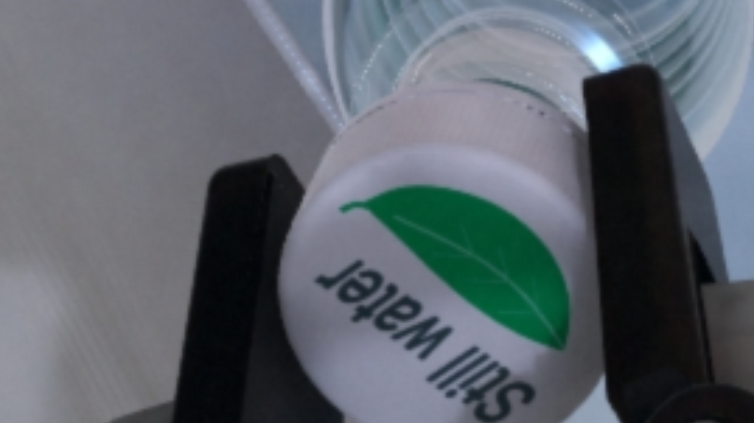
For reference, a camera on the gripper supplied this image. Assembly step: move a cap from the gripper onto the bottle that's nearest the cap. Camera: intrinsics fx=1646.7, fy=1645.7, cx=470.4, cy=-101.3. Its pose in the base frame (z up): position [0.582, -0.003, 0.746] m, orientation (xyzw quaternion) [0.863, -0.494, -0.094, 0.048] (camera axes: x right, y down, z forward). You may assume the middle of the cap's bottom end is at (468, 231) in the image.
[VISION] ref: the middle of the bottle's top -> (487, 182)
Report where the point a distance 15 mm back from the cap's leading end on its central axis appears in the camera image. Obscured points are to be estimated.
(445, 306)
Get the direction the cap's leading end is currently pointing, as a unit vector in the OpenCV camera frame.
[0.14, -0.26, 0.96]
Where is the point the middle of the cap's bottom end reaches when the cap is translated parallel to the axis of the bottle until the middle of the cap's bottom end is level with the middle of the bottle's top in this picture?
(473, 215)
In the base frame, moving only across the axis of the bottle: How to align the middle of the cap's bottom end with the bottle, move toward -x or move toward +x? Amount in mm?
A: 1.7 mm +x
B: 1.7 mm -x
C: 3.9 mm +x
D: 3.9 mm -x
C
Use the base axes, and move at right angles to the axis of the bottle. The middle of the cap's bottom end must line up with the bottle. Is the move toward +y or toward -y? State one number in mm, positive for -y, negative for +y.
-0.6
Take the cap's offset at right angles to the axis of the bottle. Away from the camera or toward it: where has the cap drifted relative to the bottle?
Away from it
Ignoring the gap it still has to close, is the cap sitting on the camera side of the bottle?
No
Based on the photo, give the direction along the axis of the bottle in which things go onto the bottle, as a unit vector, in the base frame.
[0.00, 0.00, -1.00]
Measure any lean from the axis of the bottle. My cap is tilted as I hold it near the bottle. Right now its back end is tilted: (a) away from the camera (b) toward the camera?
a
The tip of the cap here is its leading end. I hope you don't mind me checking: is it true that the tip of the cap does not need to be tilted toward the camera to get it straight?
Yes
